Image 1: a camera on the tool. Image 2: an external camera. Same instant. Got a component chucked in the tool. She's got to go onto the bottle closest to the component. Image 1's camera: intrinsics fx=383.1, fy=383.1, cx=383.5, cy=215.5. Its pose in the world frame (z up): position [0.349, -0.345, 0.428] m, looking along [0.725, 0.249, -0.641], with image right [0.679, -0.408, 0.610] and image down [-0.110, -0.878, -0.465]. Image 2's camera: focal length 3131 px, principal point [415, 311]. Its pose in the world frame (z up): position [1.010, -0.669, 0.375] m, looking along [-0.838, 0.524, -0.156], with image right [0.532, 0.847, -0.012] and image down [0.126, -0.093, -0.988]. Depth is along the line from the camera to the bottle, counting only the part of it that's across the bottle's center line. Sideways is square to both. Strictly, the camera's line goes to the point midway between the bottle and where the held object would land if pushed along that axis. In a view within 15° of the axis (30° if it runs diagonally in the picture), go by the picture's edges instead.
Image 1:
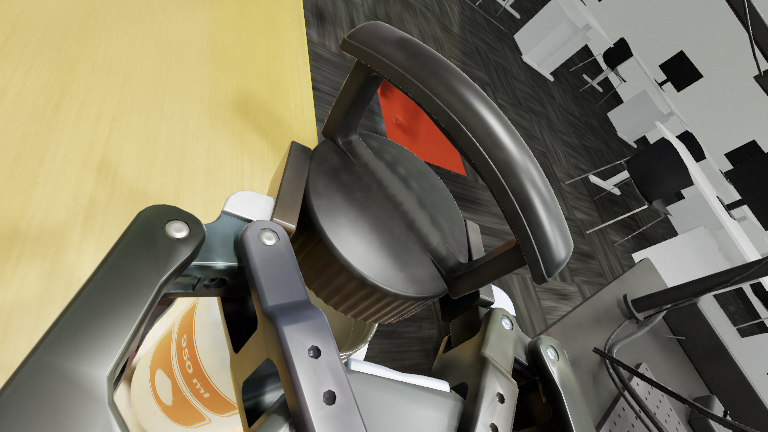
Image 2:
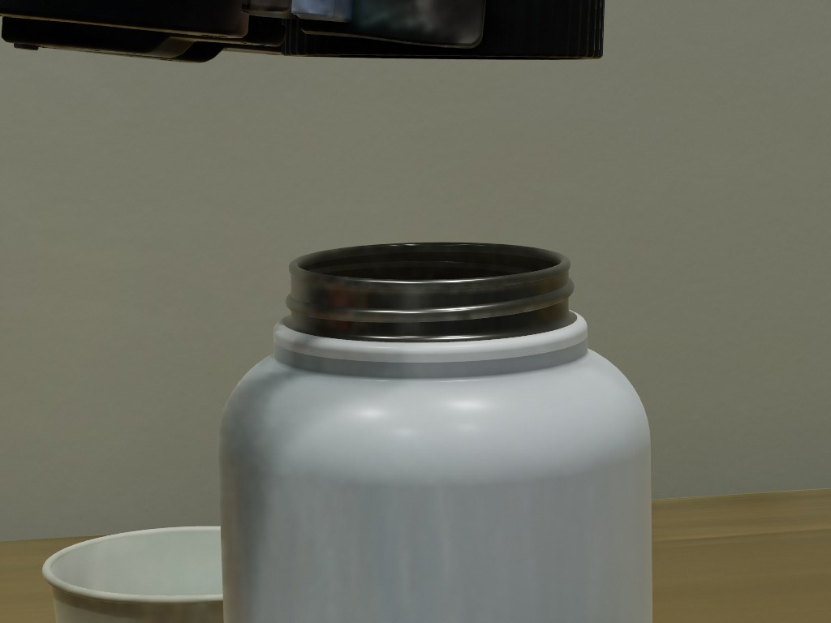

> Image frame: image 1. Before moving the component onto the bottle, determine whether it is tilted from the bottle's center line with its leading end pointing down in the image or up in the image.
Down
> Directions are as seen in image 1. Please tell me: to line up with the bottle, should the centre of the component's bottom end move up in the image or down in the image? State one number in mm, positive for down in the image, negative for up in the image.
10.7
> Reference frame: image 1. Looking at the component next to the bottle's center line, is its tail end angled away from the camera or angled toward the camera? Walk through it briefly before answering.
If it were straight, the component would be seen about 46° from end-on
It's seen about 44° from end-on
Its tail end leans 46 - 44 = 2° toward the camera, so its leading end points away from the camera
=> Toward
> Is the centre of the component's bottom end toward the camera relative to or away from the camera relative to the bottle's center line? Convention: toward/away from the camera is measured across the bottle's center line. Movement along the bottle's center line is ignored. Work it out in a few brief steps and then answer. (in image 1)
Image 1: leading end at [363, 237], bottle at [332, 290]
Image 2: leading end at [442, 57], bottle at [429, 260]
Let g be the gap along the axis, d the offset away from image 1's camera, and s the offset downward in image 1
s ≈ -10.7 mm
In image 1 it looks 20.6 mm out along the axis: 0.61 g + 0.79 d + 0.04 s = 20.6
In image 2 it looks 42.9 mm out along the axis: 0.99 g - 0.09 d - 0.1 s = 42.9
Solving: g = 41.7 mm, d = -5.6 mm
=> Toward
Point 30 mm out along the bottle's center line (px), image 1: [369, 265]
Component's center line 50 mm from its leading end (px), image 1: [447, 158]
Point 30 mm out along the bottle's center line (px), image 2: [427, 118]
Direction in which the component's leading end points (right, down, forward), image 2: [-0.01, 1.00, 0.07]
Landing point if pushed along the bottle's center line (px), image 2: [444, 252]
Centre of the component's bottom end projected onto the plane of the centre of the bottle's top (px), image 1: [310, 276]
